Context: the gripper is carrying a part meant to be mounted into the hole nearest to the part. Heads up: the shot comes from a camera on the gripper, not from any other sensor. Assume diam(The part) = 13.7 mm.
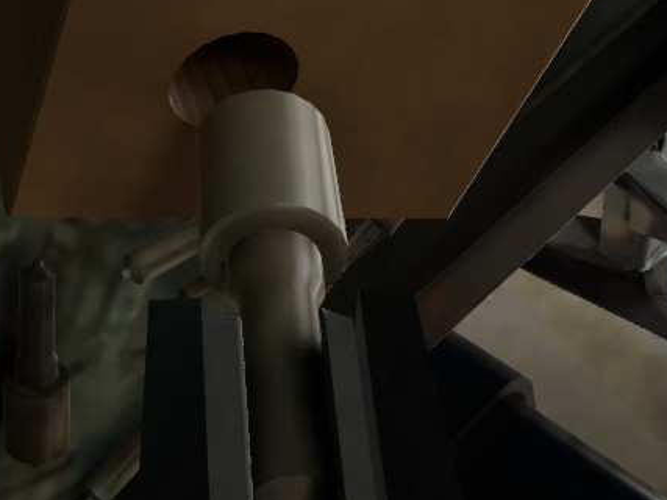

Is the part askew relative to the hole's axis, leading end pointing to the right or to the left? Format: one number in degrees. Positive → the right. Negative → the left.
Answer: +11
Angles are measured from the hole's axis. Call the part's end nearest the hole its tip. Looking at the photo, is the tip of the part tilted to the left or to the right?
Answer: To the right.
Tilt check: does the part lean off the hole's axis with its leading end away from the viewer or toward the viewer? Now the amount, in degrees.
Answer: away, 11 degrees
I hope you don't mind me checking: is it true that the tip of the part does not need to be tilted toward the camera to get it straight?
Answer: No
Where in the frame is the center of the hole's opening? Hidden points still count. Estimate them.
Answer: (234, 82)
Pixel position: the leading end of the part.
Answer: (261, 139)
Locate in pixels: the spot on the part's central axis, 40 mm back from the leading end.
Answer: (293, 478)
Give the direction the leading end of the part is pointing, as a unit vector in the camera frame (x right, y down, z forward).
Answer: [0.04, -0.61, 0.79]
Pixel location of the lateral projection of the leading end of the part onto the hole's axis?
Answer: (256, 139)
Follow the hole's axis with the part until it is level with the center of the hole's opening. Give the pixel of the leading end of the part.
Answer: (238, 82)
